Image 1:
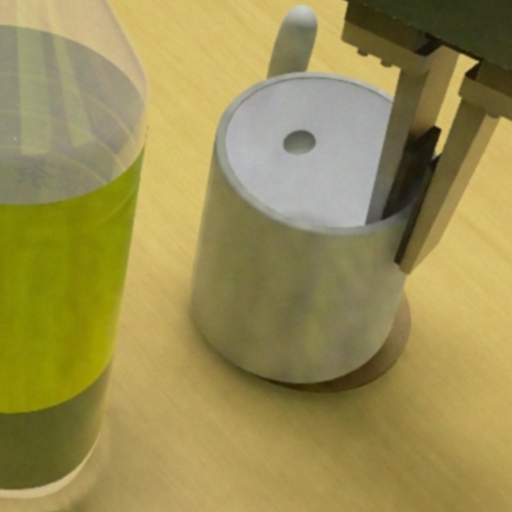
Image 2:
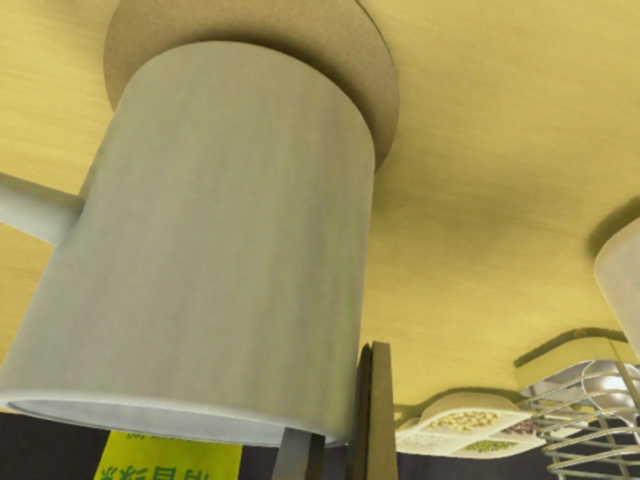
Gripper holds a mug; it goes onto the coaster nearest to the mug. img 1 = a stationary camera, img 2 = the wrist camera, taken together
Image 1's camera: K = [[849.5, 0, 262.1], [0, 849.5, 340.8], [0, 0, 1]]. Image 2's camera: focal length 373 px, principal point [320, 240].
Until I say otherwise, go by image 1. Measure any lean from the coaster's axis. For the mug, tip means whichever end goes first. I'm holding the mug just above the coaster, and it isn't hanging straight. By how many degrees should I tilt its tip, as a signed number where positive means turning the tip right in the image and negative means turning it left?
-5°
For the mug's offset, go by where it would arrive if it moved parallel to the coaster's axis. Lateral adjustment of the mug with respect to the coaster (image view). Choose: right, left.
Right
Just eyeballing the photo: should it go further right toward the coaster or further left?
It should go further right.
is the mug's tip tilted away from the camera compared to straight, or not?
yes
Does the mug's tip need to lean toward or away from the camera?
It needs to lean toward the camera.
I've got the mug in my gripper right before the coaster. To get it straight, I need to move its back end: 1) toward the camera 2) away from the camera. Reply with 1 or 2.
2
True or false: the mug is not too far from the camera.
True
